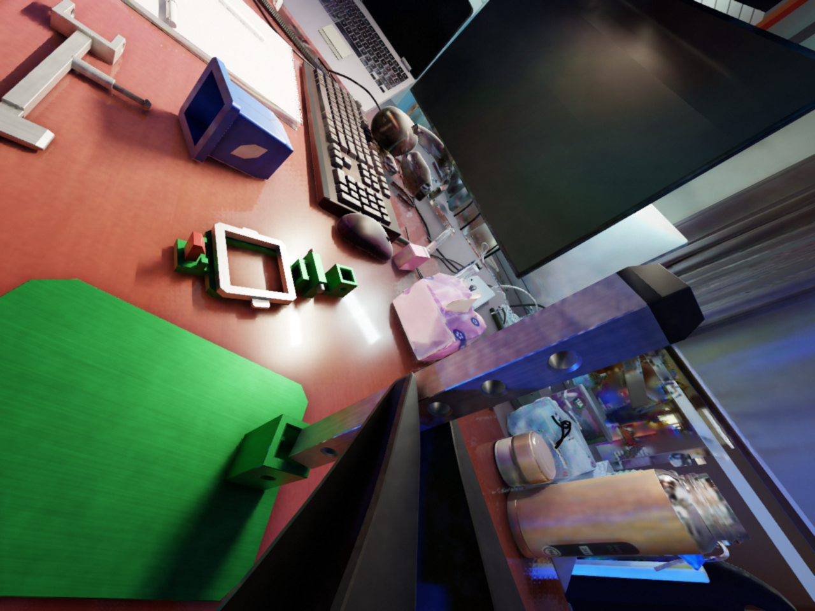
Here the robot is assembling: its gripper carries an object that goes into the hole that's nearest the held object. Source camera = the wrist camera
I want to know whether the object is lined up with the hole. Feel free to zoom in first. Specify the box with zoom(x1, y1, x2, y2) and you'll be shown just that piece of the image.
zoom(230, 370, 350, 490)
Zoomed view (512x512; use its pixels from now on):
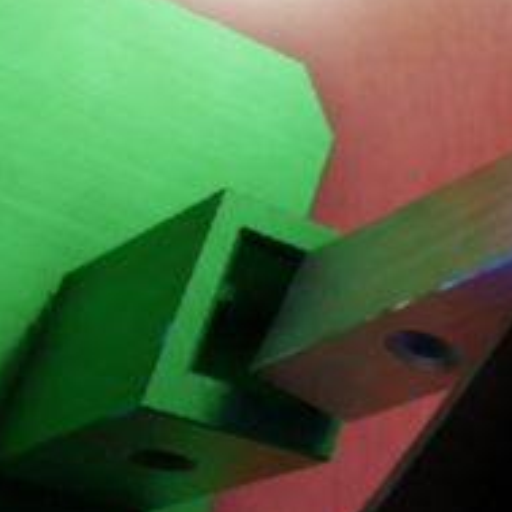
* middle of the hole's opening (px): (276, 320)
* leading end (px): (315, 341)
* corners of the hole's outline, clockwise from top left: (242, 231), (353, 274), (311, 412), (189, 374)
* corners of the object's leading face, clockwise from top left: (297, 262), (380, 312), (334, 423), (242, 372)
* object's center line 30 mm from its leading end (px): (464, 277)
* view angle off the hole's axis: 30°
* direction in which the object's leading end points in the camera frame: [-0.72, 0.49, 0.49]
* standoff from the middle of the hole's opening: 1.3 mm
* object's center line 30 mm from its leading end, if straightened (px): (467, 283)

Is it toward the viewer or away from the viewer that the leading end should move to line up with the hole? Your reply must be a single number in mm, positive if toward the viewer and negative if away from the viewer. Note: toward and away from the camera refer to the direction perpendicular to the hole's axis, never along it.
3.4

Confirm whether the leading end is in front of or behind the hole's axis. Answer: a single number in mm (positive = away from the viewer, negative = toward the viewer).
3.4

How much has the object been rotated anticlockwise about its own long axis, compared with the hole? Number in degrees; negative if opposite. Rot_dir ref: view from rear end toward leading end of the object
-9

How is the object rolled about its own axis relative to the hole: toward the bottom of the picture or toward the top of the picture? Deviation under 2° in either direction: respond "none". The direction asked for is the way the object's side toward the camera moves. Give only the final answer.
up
